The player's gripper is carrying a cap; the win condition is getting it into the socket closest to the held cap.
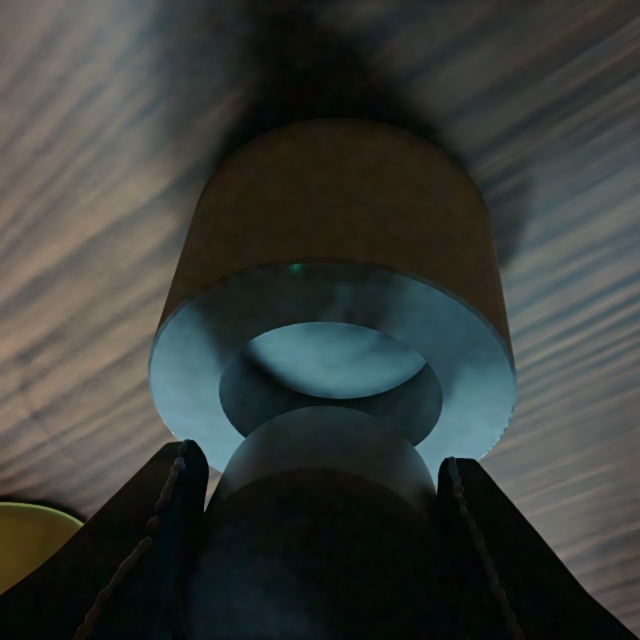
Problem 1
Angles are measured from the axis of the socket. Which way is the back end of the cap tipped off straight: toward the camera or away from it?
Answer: The back end is tipped toward the camera.
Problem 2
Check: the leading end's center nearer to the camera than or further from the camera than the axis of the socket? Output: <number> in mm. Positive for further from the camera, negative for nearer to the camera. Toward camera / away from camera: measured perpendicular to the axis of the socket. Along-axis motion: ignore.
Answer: 0
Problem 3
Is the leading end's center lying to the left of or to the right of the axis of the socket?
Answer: right
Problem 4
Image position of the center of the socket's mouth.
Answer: [329, 402]
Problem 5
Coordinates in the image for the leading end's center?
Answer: [326, 513]
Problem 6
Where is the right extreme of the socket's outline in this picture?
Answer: [441, 410]
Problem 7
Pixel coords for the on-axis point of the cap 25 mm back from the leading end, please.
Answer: [316, 604]
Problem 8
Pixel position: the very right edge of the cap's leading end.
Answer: [437, 523]
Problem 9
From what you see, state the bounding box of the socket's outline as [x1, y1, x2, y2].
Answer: [219, 321, 442, 467]
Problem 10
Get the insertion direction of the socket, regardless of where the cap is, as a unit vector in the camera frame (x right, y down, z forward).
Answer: [0.07, -0.69, 0.72]
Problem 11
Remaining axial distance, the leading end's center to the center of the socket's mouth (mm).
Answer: 21 mm
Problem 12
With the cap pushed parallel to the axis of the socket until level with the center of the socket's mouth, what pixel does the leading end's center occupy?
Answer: [334, 403]
